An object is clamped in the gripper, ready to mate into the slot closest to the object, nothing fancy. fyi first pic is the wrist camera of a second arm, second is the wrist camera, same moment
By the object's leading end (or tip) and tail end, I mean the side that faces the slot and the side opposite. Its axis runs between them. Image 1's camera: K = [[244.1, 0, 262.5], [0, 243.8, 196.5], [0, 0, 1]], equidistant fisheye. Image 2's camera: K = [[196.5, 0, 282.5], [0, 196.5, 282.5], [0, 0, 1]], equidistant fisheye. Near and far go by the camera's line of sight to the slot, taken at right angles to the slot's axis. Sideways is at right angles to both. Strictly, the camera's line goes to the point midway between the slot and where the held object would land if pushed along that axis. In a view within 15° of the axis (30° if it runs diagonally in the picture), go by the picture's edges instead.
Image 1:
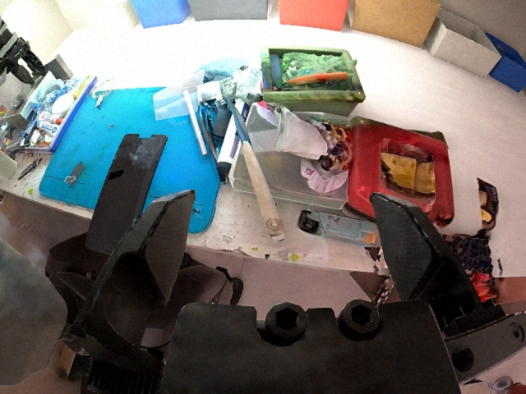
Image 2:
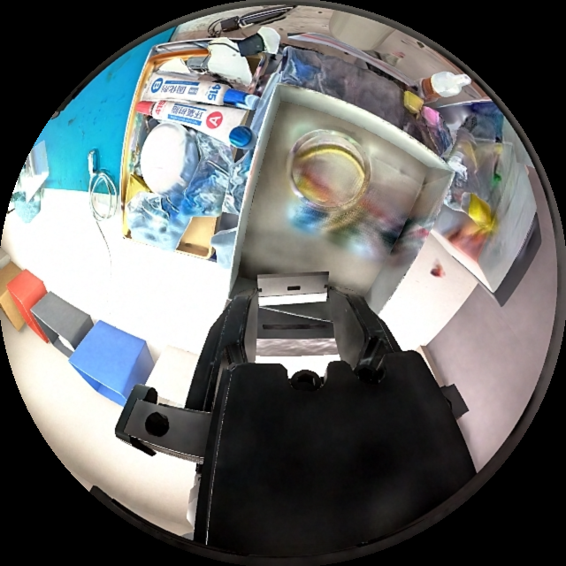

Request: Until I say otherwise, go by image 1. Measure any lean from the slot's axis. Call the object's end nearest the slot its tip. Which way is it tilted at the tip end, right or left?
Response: left
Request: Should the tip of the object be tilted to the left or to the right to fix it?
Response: The tip should be tilted to the right.
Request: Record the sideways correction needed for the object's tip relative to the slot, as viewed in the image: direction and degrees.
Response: Right, 5°
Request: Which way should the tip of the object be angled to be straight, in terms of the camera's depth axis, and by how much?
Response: Away from the camera, 3°
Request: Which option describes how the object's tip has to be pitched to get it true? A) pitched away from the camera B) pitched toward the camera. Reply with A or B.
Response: A
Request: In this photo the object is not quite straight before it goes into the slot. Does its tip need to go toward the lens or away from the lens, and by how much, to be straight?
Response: Away from the lens, 3°
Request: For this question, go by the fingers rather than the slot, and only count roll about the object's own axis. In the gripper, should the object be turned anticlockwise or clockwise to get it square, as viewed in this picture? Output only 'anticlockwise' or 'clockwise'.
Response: clockwise
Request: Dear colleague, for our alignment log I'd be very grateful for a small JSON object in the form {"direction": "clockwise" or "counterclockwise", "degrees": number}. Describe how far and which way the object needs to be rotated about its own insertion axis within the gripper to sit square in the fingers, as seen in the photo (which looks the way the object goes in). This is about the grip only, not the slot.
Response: {"direction": "clockwise", "degrees": 6}
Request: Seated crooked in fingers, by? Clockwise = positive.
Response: -6°
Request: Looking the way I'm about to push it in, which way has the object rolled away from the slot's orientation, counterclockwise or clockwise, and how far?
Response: Counterclockwise, 7°.
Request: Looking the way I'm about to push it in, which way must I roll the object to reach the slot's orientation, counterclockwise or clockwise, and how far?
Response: Clockwise, 7°.
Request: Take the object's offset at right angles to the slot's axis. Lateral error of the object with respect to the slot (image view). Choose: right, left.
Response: Right
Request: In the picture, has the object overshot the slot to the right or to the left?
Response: It has overshot to the right.
